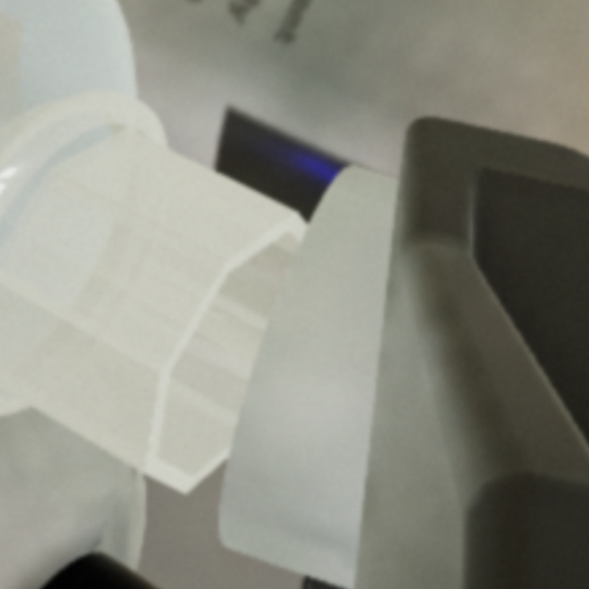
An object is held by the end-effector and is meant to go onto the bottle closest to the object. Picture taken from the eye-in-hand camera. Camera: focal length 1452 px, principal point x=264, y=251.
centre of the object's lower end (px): x=291, y=354
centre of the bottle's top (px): x=240, y=355
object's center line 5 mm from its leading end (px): x=356, y=376
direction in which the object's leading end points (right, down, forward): [-0.93, -0.30, 0.19]
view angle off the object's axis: 82 degrees
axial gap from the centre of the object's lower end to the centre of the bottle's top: 4.3 mm
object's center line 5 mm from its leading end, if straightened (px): x=349, y=385
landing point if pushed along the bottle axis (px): x=243, y=329

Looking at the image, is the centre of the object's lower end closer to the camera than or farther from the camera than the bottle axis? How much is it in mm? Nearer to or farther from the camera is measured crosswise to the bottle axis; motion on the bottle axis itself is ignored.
2.0 mm closer

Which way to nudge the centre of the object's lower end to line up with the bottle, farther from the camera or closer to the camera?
farther

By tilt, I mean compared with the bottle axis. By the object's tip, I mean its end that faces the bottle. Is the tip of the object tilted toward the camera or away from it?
toward

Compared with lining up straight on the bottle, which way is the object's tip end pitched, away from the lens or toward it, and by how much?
Toward the lens, 12°
